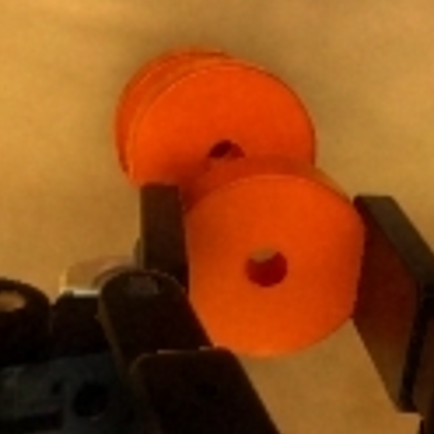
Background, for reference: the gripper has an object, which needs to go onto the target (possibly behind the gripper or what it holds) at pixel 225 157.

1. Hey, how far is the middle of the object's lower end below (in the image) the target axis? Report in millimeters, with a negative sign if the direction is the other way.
+14.2
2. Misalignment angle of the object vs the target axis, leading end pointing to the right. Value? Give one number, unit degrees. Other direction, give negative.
+5.4
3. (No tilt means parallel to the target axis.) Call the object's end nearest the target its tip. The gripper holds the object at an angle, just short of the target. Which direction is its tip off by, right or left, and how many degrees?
Right, 5.4 degrees
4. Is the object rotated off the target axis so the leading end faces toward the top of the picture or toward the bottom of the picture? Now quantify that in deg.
up, 7.8°
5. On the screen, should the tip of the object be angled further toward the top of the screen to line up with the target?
No
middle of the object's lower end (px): [260, 243]
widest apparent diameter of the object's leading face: 198 px
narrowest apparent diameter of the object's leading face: 174 px
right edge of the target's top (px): [318, 156]
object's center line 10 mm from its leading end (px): [268, 269]
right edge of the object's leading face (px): [359, 245]
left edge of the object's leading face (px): [162, 241]
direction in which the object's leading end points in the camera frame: [0.03, -0.35, 0.94]
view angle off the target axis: 17.7°
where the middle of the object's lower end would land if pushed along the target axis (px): [248, 226]
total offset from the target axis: 15.2 mm
